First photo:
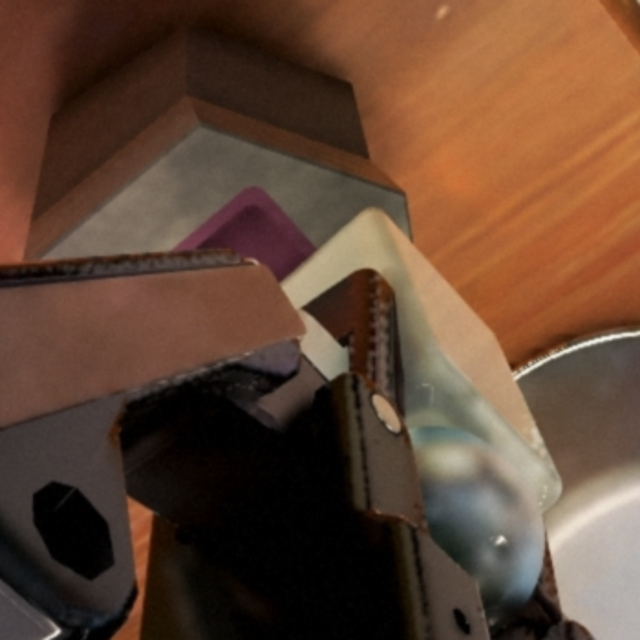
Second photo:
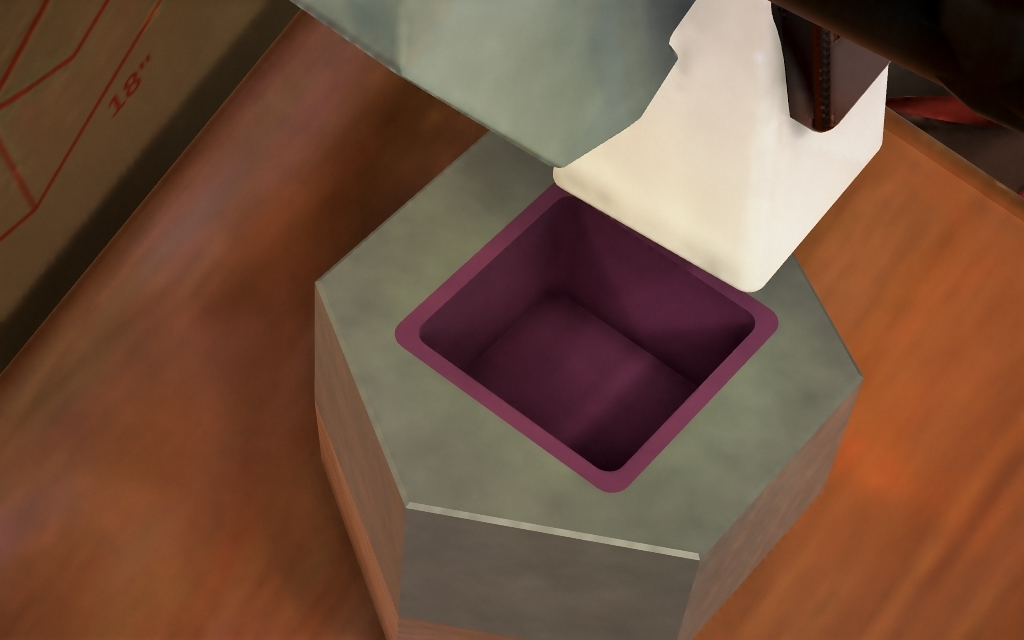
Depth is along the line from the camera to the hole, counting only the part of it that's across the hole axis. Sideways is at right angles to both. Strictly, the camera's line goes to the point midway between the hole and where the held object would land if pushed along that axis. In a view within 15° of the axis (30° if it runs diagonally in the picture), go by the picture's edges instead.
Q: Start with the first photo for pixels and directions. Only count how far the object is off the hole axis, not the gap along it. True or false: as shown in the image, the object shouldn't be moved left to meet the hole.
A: False

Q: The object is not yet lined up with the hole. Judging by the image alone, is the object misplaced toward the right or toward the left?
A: Toward the right

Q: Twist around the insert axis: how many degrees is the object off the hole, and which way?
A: 2°, counterclockwise

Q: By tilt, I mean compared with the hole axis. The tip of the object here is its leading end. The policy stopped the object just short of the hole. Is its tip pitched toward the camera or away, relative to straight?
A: Its tip is pitched away from the camera.

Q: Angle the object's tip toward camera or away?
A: toward

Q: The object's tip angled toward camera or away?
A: away

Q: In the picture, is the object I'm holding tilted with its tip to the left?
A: No

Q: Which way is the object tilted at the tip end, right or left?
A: Right

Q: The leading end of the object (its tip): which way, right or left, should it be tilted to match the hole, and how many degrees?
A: Left, 5°
